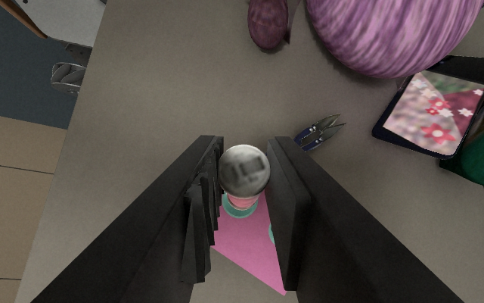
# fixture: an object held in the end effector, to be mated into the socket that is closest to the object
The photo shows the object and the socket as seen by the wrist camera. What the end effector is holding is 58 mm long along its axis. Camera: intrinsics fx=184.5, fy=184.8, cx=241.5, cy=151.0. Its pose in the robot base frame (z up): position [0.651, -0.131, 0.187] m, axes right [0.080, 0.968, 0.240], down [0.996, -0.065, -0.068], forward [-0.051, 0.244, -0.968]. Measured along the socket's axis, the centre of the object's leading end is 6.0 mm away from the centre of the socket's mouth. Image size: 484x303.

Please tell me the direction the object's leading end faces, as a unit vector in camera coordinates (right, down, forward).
[-0.01, 0.37, 0.93]

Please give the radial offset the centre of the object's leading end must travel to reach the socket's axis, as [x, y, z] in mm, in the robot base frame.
[5.5, -2.5, -1.1]

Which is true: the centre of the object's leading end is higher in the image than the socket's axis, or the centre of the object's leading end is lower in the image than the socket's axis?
higher

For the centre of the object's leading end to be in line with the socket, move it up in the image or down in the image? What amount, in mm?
5.8 mm down

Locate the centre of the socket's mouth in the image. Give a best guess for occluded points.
(239, 199)

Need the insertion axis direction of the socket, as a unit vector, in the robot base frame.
[-0.05, 0.30, -0.95]

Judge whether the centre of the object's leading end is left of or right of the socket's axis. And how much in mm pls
2.2 mm right

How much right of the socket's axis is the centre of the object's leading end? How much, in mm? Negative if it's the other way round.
+2.2

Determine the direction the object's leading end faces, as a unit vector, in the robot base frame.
[0.32, 0.19, -0.93]

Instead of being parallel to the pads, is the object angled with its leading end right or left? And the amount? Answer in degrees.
0.2 deg left

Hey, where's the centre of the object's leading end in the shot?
(242, 193)

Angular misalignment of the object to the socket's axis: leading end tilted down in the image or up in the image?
down

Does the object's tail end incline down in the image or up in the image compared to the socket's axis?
up

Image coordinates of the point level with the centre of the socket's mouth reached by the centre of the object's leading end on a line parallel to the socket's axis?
(243, 191)

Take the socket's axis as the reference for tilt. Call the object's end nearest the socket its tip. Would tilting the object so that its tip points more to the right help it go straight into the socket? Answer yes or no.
yes

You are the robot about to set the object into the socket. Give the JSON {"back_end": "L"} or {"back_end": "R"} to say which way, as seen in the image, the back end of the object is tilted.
{"back_end": "R"}
